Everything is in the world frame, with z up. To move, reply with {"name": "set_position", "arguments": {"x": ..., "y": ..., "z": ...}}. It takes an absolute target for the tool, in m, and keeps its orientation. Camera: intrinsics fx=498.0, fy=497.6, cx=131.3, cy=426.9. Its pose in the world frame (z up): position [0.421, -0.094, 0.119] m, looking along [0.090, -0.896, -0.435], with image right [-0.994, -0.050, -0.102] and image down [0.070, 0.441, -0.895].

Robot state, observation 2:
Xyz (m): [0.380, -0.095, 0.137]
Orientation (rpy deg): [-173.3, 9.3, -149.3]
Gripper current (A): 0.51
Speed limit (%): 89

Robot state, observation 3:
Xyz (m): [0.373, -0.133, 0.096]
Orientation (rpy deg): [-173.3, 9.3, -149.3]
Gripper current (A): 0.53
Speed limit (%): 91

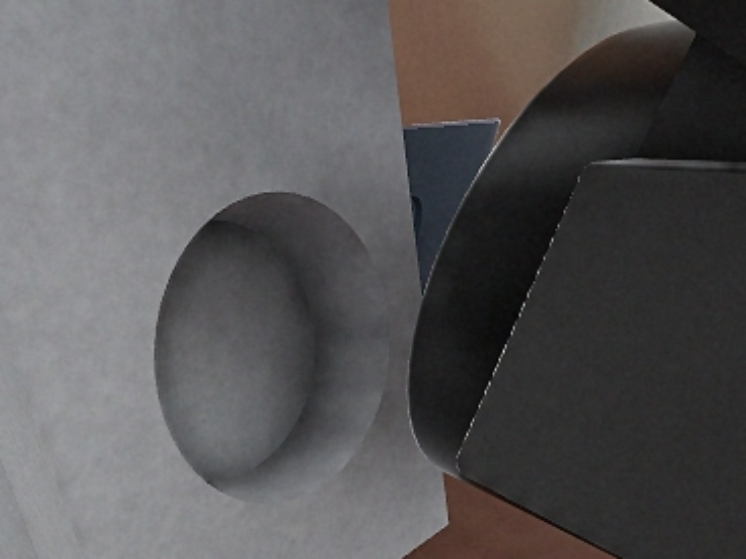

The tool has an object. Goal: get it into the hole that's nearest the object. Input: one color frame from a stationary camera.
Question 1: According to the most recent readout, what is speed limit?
91%

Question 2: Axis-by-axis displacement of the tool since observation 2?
[-0.007, -0.038, -0.041]
